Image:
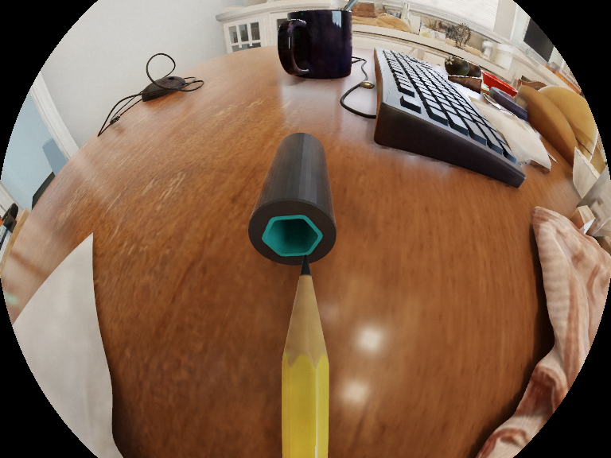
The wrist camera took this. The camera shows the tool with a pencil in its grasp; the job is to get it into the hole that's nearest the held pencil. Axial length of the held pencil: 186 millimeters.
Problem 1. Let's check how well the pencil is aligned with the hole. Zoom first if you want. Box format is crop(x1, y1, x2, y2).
crop(190, 150, 480, 440)
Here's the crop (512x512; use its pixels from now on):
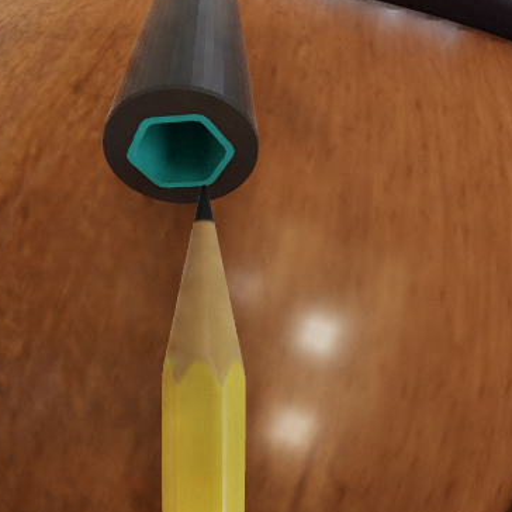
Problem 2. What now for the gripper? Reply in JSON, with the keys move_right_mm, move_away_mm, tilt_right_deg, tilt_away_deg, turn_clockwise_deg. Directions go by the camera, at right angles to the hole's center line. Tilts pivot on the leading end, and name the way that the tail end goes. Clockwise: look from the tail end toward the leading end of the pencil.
{"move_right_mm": -2.8, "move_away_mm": -1.4, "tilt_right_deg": -2, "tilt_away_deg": -20, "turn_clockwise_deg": 0}
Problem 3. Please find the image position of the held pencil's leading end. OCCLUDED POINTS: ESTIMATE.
[204, 184]
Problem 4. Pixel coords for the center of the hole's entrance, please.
[179, 154]
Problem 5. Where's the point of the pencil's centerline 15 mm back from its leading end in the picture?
[203, 328]
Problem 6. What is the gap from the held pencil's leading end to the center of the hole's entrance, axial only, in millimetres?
2.9
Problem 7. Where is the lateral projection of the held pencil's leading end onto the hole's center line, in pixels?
[177, 173]
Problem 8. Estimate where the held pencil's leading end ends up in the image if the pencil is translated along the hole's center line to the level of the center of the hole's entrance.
[204, 165]
